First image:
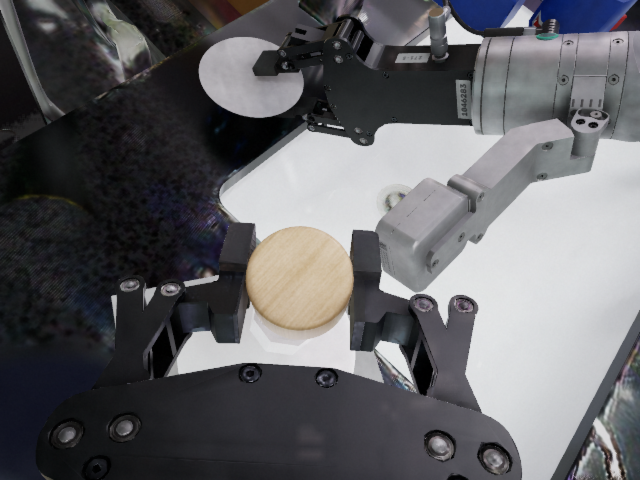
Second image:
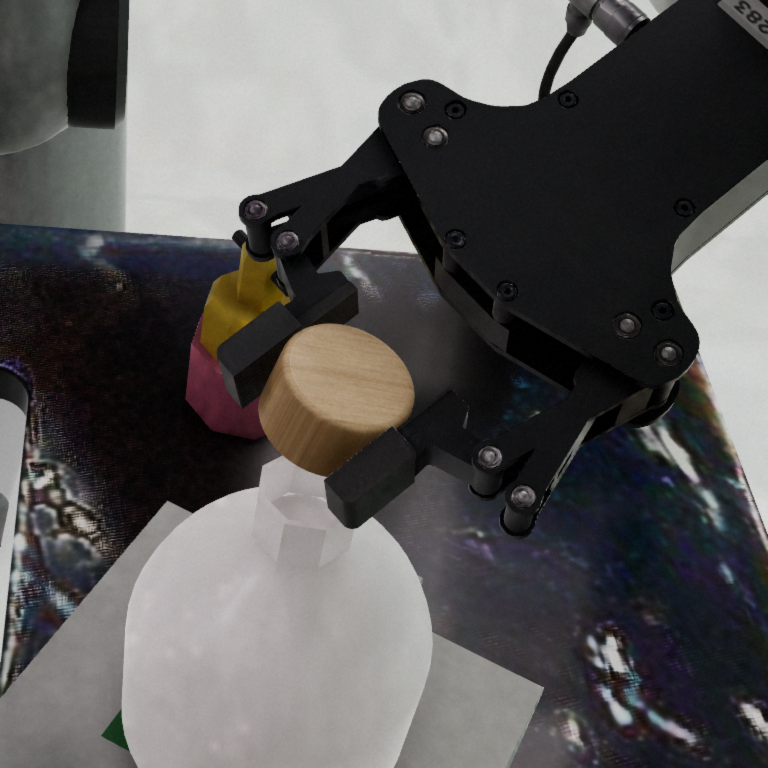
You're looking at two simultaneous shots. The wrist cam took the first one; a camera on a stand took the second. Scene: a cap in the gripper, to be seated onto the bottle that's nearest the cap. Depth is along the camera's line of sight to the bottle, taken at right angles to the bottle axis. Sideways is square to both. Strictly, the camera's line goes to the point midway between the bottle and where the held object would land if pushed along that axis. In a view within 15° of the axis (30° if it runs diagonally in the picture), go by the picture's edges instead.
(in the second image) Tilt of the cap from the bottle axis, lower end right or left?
left
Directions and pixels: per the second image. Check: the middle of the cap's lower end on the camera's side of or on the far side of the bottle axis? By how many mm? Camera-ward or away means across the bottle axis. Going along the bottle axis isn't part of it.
0 mm
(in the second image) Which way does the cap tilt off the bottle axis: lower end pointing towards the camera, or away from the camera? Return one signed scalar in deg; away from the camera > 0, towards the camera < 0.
2
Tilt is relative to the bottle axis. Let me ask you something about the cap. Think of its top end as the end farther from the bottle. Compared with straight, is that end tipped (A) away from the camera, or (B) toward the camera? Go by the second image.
B
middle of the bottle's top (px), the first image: (288, 311)
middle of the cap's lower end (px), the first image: (300, 290)
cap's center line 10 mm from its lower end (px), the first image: (300, 281)
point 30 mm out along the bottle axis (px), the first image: (305, 279)
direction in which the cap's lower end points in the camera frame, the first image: [-0.03, 0.36, 0.93]
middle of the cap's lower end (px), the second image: (323, 423)
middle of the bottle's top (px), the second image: (309, 488)
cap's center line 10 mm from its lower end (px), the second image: (339, 394)
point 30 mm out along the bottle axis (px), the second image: (329, 395)
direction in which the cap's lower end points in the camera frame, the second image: [-0.36, 0.63, 0.69]
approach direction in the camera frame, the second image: [-0.17, 0.71, 0.68]
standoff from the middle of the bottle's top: 21 mm
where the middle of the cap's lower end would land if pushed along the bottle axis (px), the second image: (310, 488)
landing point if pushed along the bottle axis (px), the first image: (289, 311)
